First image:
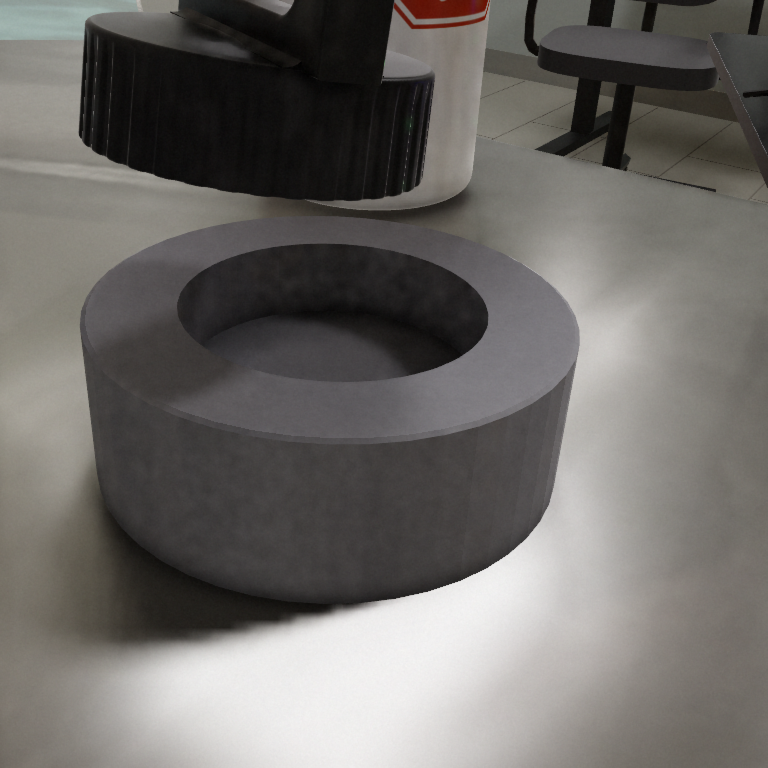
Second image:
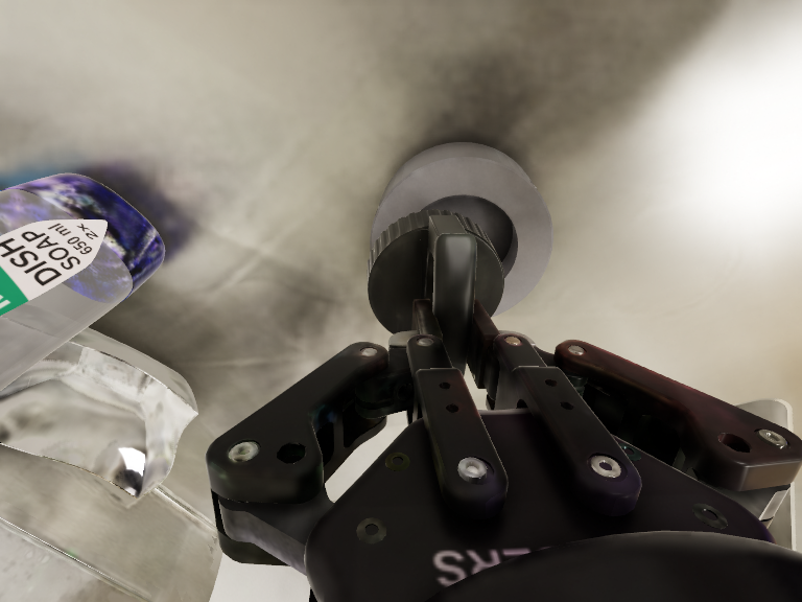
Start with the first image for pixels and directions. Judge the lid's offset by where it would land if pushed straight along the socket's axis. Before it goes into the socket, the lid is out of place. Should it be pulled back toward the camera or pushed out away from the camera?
Pushed out
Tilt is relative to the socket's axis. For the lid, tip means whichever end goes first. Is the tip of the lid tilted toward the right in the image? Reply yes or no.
no
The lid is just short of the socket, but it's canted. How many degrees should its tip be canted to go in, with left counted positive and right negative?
-6°
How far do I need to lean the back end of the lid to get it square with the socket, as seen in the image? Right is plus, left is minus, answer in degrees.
-6°
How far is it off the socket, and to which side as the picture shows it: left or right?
17.4 mm to the left
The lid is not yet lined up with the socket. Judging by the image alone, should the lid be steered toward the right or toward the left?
Toward the right
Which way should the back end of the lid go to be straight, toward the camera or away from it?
Toward the camera, by 5°.
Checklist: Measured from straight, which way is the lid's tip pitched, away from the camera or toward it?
The tip is pitched 5° toward the camera.
